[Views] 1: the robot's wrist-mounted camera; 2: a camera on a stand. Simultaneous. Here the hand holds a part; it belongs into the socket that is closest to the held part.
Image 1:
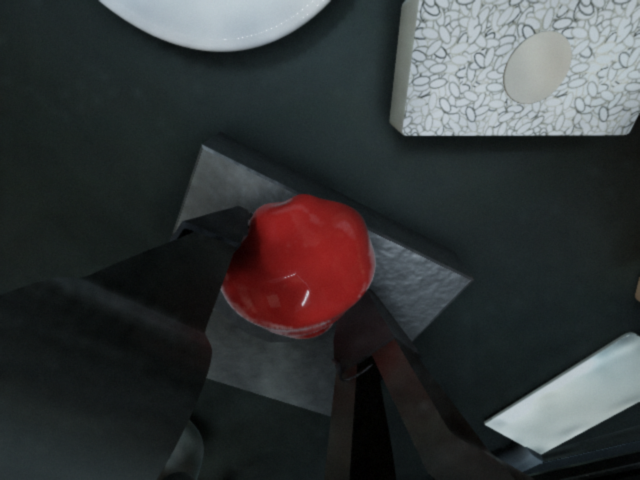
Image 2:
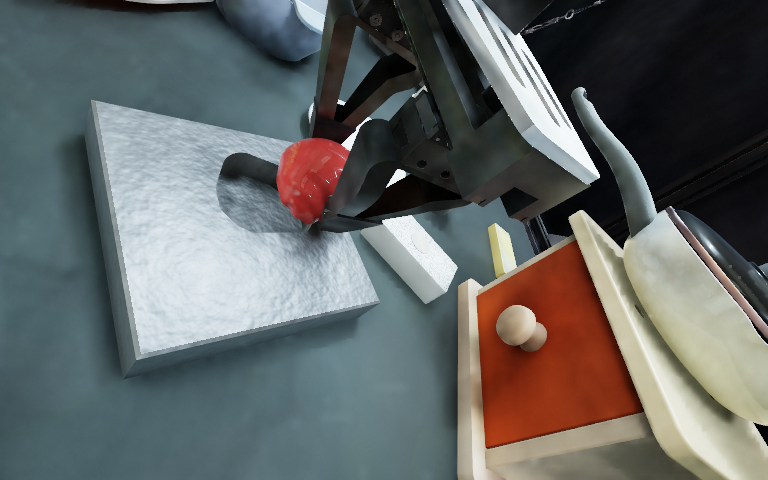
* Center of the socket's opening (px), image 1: (272, 295)
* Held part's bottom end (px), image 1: (300, 265)
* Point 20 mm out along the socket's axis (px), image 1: (265, 332)
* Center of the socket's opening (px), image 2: (268, 195)
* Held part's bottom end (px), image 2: (316, 191)
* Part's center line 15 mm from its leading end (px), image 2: (333, 176)
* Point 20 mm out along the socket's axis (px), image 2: (286, 171)
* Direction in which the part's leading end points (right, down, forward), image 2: [-0.70, 0.45, 0.56]
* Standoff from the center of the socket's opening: 8.5 mm
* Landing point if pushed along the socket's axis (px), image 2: (308, 200)
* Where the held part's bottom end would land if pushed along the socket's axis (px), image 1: (301, 252)
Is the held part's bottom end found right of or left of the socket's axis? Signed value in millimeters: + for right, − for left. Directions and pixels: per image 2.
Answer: 17.9
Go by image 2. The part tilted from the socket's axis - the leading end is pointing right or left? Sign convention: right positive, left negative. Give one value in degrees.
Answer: -6
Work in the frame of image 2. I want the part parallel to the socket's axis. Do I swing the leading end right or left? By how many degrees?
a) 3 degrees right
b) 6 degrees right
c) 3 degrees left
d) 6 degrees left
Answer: b
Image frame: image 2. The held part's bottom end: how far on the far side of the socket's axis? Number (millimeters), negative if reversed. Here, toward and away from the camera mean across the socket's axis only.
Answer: 17.2
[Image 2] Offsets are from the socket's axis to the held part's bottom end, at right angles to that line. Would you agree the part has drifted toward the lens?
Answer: No
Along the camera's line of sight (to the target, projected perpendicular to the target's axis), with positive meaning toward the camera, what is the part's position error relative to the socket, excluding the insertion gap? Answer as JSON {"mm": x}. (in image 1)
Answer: {"mm": 23.4}
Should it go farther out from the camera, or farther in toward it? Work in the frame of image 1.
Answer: Farther out from the camera, 23.4 mm.
